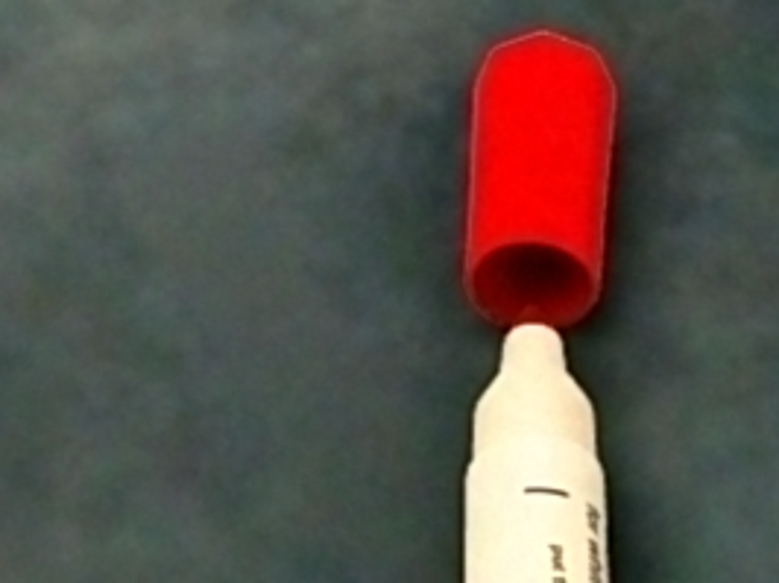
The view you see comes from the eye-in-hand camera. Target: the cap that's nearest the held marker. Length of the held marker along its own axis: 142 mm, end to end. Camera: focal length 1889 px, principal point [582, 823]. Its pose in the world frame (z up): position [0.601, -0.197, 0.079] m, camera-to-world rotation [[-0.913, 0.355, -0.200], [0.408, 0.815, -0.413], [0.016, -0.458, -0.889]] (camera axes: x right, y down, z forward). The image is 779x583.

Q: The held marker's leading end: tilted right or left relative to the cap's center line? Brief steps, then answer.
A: Leading end at [532, 308]
30 mm back along its center line: [535, 508]
If it were straight, that would be at [518, 525]
The difference has a component of 16.2 px right
At about 9.49 px/mm, that's 16.2 / 9.49 = 1.7 mm
Its rear end leans asin(1.7 / 30) = 3° that way, so its leading end points left
Final answer: left
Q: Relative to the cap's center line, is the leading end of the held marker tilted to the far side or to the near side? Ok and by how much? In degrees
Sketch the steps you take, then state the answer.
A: If it were straight, the held marker would be seen about 48° from end-on
It's seen about 42° from end-on
Its rear end leans 48 - 42 = 6° to the near side, so its leading end points to the far side
Final answer: 6° to the far side
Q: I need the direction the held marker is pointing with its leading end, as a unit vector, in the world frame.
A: [-0.38, -0.92, -0.09]
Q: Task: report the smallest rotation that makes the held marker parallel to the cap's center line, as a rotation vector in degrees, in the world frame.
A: [-5, 2, -4]
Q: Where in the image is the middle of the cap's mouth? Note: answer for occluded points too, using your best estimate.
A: [532, 286]
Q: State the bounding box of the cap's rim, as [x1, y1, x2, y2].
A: [474, 243, 590, 326]
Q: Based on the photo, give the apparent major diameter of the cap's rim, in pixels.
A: 117
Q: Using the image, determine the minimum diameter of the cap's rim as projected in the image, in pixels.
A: 82
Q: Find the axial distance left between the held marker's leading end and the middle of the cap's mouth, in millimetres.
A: 3.5
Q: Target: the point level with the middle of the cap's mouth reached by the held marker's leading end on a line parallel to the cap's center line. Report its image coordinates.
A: [533, 285]
